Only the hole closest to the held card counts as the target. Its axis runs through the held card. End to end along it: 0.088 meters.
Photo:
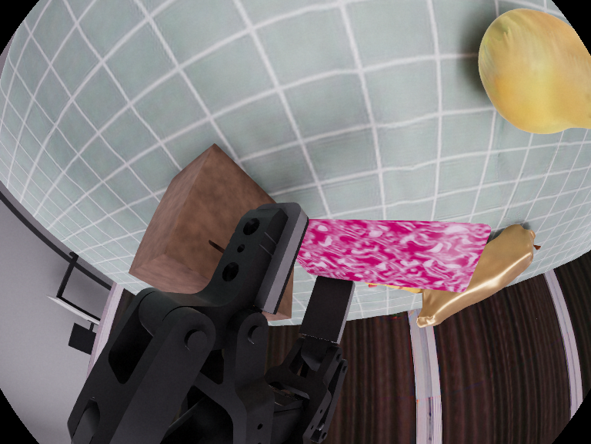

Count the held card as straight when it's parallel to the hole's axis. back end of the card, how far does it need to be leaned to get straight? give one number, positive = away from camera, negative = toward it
+5.0°
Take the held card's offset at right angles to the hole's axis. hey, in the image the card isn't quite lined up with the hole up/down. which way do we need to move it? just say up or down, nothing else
down
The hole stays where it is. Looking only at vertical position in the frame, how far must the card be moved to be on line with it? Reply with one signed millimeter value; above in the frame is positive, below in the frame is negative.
-2 mm
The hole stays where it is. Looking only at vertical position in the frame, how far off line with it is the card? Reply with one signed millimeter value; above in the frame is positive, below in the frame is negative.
+2 mm
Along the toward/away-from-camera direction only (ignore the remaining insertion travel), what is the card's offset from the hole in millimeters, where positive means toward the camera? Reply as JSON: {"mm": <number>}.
{"mm": 6}
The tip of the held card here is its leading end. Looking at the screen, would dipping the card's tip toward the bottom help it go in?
Yes
